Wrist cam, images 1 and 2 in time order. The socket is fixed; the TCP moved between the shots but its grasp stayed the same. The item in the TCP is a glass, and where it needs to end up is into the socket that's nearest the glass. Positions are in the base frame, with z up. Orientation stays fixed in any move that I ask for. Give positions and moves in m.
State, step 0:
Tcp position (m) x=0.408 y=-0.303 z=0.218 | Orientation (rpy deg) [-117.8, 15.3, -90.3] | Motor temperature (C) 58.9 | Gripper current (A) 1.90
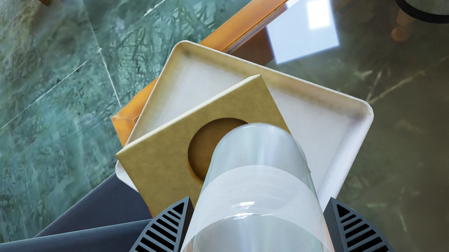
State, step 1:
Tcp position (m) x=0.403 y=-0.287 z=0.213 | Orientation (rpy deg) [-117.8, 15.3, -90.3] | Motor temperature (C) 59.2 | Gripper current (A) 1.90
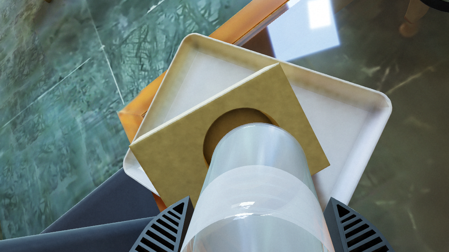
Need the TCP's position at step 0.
x=0.408 y=-0.303 z=0.218

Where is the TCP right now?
x=0.403 y=-0.287 z=0.213
